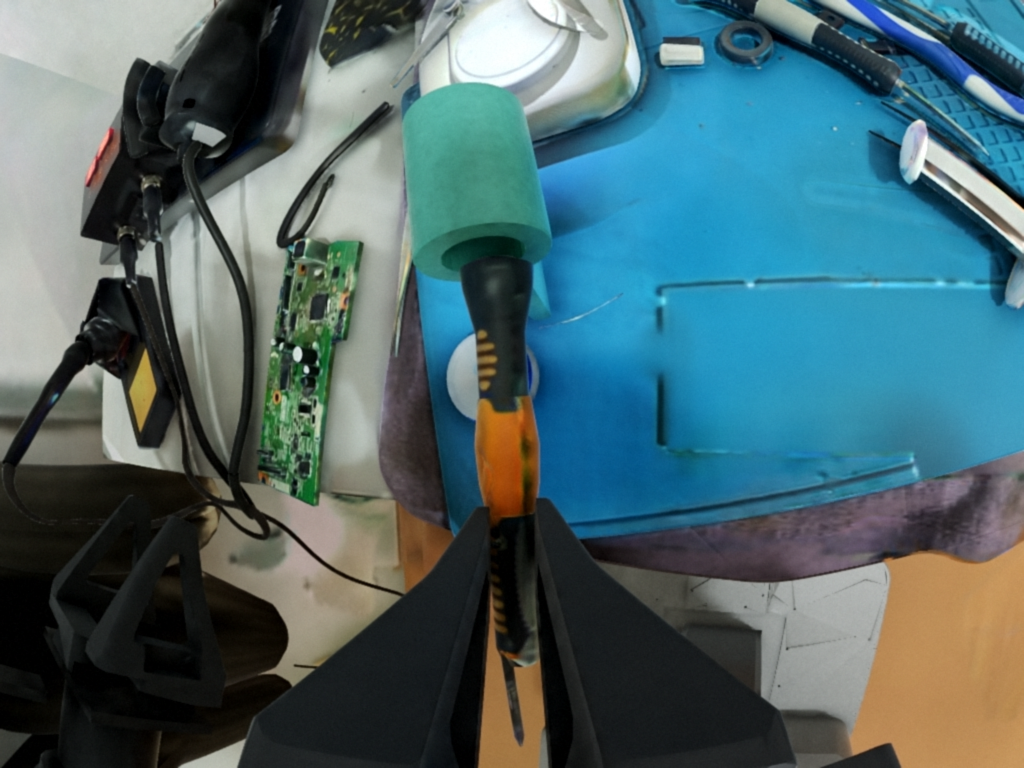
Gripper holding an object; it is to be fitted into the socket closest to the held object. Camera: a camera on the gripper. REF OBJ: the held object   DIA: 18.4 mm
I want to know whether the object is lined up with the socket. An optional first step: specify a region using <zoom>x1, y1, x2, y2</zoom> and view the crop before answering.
<zoom>310, 150, 680, 520</zoom>
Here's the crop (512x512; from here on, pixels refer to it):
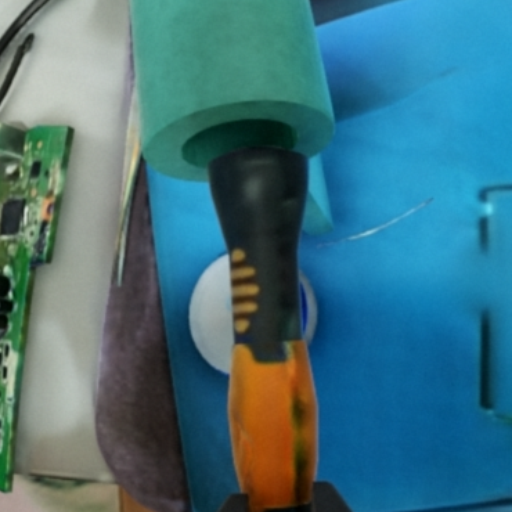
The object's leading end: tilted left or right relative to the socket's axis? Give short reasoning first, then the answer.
Leading end at x=257, y=153
50 mm back along its center line: x=274, y=438
If it were straight, that would be at x=302, y=437
The difference has a component of 27.5 px left
At about 5.95 px/mm, that's 27.5 / 5.95 = 4.6 mm
Its tail end leans asin(4.6 / 50) = 5° that way, so its leading end points right
Final answer: Right
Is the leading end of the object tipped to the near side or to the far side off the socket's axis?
Near side
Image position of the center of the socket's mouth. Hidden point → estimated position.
x=239, y=146
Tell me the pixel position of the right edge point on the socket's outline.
x=299, y=137
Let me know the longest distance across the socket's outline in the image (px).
120 px
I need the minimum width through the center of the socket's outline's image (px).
48 px
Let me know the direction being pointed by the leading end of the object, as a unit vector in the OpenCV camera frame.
[-0.06, -1.00, 0.04]
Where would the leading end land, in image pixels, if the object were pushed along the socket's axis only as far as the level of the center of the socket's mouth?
x=256, y=147
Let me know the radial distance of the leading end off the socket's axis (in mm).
3.3 mm
